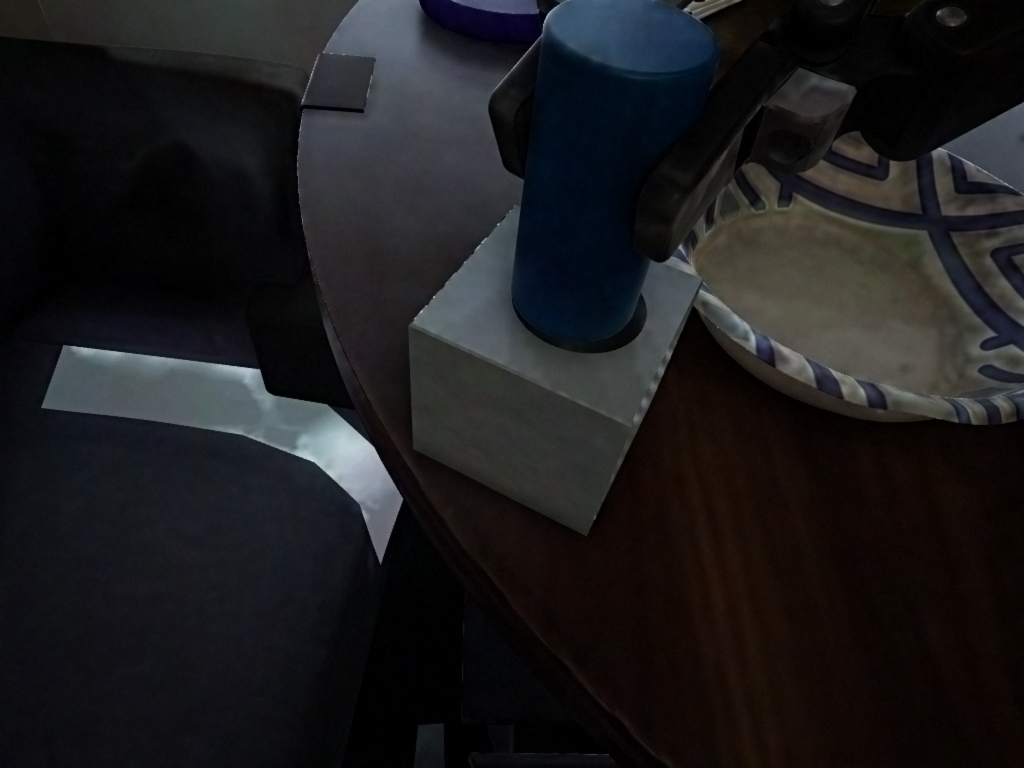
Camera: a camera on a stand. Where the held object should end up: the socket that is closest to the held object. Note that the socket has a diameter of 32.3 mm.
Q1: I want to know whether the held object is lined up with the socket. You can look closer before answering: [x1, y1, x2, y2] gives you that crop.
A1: [280, 0, 860, 580]
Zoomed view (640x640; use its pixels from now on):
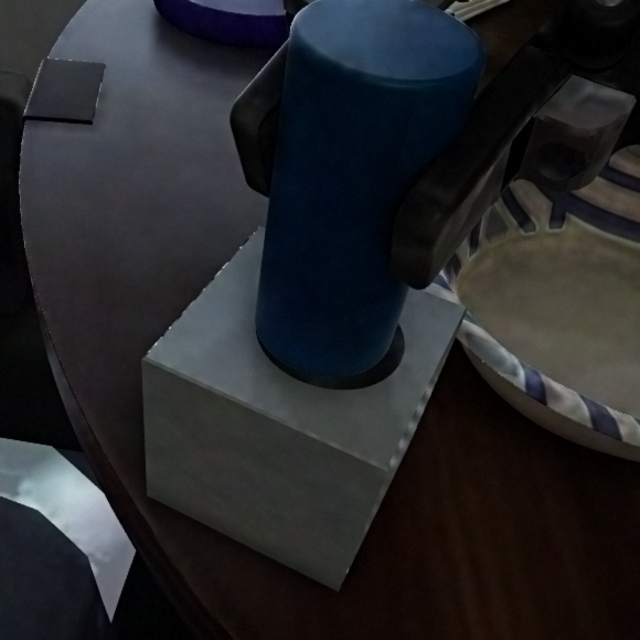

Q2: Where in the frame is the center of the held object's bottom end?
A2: (323, 327)

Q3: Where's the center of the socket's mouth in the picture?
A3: (330, 333)

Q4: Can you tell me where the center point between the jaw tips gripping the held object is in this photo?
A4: (325, 210)

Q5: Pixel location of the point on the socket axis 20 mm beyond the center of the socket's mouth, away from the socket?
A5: (348, 259)

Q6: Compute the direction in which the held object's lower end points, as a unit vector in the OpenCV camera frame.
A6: [-0.09, 0.61, 0.79]

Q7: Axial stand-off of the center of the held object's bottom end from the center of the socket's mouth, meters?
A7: 0.0027 m

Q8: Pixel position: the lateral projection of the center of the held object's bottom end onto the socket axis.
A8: (332, 324)

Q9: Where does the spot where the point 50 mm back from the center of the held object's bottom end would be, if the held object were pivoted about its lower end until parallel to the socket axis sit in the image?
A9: (375, 97)

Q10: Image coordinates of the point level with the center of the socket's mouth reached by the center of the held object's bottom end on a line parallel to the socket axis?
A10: (320, 336)

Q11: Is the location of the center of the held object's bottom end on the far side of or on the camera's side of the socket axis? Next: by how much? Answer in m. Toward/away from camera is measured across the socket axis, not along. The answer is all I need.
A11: Camera's side, 0.0017 m

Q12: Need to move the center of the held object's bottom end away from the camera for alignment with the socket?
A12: Yes

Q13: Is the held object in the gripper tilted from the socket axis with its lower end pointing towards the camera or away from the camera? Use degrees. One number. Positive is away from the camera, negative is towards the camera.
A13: 1
